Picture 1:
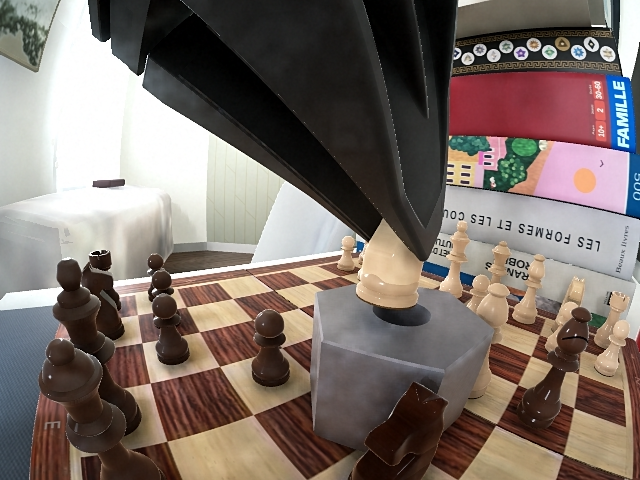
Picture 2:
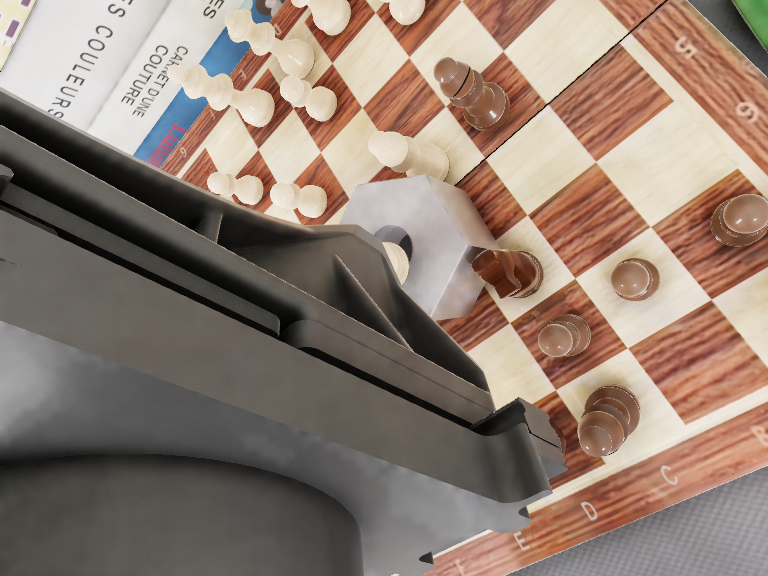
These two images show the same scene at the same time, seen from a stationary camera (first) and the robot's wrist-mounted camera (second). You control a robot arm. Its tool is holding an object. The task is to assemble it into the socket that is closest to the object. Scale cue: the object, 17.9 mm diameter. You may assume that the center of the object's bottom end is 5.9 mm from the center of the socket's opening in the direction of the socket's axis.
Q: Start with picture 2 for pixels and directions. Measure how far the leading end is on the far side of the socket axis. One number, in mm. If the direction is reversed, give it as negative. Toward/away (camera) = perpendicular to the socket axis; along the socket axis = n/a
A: -3.3
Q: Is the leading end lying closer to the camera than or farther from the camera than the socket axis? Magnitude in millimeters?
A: 3.3 mm closer
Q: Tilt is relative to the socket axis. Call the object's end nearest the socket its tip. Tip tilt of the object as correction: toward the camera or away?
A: As correction, the tip should be tilted 4° away from the camera.
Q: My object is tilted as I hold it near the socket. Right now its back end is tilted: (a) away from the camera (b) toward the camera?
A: a
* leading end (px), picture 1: [386, 297]
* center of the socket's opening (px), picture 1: [402, 311]
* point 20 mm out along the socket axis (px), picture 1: [412, 248]
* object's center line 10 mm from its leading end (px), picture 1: [392, 263]
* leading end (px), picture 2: [388, 268]
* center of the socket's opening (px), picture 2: [390, 250]
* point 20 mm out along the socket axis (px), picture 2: [359, 246]
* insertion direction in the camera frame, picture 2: [0.51, 0.00, 0.86]
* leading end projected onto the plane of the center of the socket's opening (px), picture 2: [396, 268]
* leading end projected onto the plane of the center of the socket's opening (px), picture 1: [383, 315]
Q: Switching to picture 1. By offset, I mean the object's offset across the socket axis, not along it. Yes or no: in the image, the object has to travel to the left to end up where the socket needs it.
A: No
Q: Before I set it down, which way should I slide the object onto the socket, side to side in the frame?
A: Right
